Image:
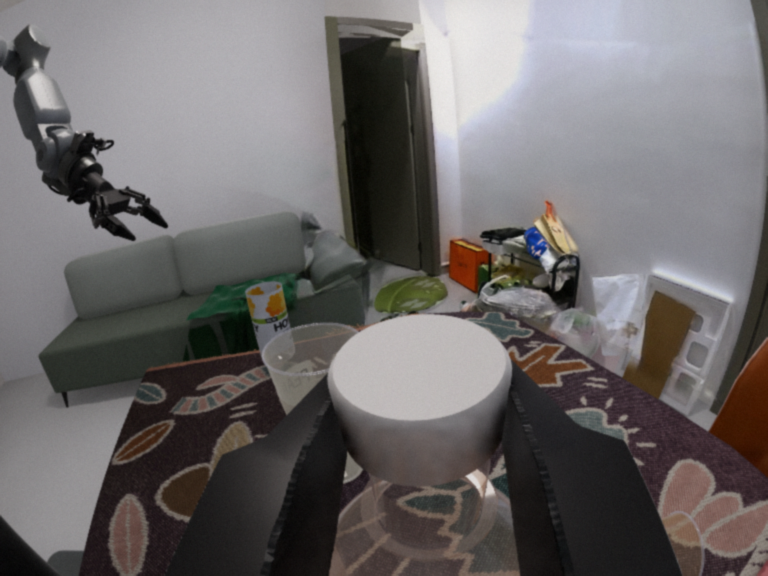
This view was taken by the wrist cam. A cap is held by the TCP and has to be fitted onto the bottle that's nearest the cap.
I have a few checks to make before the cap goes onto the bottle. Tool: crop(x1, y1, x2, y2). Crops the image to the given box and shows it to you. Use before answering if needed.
crop(260, 266, 570, 576)
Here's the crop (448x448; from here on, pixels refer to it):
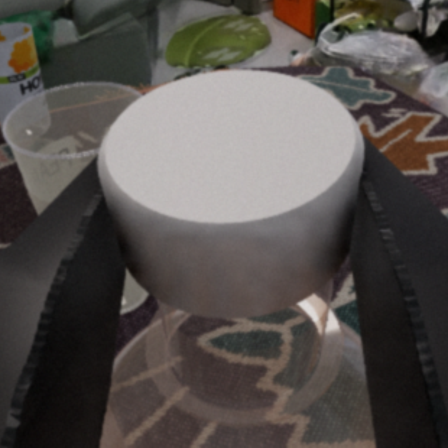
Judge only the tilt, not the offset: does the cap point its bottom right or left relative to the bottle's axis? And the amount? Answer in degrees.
right, 1 degree
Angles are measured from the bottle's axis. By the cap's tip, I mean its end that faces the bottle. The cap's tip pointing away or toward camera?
away
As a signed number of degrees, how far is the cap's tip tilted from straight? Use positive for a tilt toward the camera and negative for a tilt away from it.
-4°
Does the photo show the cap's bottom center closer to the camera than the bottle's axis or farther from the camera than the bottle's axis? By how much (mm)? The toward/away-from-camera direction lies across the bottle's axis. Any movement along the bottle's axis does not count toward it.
closer, 3.9 mm
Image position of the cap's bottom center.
[235, 221]
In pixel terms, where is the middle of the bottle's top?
[245, 335]
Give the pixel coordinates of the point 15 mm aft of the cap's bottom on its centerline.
[229, 135]
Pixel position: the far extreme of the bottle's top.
[244, 265]
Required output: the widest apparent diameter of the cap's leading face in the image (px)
235 px
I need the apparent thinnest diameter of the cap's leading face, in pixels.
169 px
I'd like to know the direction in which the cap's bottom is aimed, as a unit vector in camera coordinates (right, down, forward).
[0.11, 0.90, 0.42]
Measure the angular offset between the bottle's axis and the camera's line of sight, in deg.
35 degrees
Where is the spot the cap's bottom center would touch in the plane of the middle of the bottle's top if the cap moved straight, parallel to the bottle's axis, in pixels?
[237, 352]
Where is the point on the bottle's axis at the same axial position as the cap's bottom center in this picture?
[244, 202]
